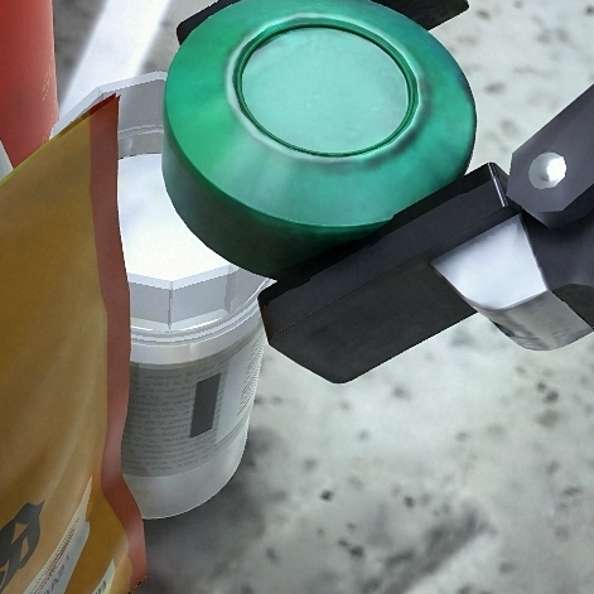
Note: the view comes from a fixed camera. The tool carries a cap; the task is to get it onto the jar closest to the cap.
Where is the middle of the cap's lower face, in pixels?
[308, 170]
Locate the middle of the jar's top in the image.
[165, 176]
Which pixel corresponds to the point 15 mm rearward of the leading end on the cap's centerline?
[319, 103]
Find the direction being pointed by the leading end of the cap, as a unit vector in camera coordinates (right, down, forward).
[-0.15, 0.56, 0.81]
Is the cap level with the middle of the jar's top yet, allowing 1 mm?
No
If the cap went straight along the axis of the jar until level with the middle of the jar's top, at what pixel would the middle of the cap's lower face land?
[301, 206]
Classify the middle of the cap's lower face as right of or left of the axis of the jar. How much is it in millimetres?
Right, 20 mm
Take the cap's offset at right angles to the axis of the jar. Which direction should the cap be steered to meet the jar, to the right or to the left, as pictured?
It should be steered to the left.
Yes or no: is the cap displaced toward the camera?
Yes
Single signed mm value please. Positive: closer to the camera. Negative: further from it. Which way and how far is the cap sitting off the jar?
2
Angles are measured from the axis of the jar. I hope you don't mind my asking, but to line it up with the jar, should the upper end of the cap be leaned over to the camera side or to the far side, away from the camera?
Camera side
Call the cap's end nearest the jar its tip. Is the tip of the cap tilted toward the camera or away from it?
toward
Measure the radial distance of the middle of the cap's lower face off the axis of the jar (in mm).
20 mm
